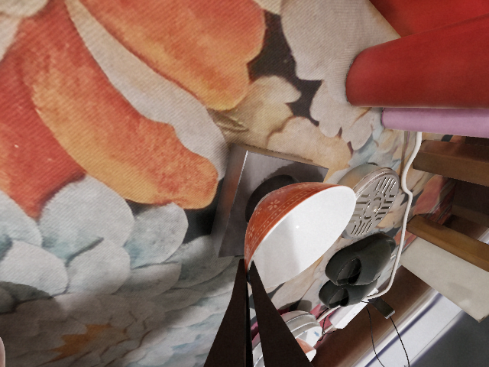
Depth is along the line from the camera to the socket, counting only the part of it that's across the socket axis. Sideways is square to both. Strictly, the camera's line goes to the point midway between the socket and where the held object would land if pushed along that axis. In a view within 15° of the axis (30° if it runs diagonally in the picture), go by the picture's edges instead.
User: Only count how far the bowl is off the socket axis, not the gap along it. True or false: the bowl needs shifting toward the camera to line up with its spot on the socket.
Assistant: False
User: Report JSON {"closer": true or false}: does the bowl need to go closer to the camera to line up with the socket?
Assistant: {"closer": false}
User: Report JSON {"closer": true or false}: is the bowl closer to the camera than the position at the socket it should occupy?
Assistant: {"closer": true}
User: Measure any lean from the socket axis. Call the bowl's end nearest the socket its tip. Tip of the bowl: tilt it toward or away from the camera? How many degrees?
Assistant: Away, 9.4°
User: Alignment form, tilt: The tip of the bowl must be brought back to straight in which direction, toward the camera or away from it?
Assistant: The tip must be brought back 9.4° away from the camera.
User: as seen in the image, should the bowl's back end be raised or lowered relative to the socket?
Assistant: it should be raised.
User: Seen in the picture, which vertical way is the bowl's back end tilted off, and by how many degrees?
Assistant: Down, 2.2°
